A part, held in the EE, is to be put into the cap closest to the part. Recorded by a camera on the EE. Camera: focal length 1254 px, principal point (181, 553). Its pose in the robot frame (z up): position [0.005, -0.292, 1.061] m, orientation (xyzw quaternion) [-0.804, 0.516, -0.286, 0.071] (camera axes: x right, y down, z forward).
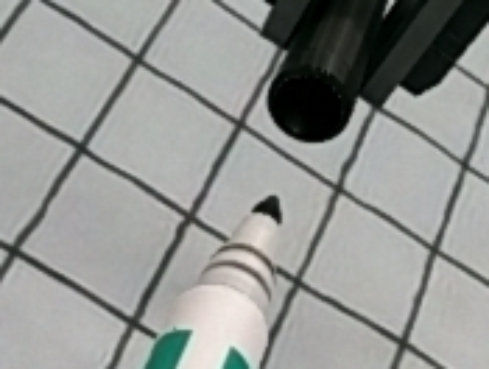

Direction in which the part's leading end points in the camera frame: [0.31, -0.79, 0.53]
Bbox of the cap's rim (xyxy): [274, 76, 341, 137]
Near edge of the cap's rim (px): (319, 79)
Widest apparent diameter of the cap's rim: 70 px
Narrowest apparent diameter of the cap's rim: 59 px
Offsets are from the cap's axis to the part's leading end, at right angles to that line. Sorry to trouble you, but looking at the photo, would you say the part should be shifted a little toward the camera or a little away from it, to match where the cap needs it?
away
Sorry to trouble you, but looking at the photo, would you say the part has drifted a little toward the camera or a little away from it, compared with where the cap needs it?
toward
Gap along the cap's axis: 29.6 mm
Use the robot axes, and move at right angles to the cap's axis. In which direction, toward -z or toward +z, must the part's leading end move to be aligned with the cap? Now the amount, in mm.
3.0 mm -z
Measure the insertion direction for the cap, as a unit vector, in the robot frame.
[1.00, 0.00, -0.01]
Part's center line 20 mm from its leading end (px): (240, 277)
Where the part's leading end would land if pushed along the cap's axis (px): (316, 96)
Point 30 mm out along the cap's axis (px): (265, 210)
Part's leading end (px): (274, 198)
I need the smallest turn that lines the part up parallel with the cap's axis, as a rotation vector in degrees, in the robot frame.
[0, 1, 0]
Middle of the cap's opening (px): (307, 107)
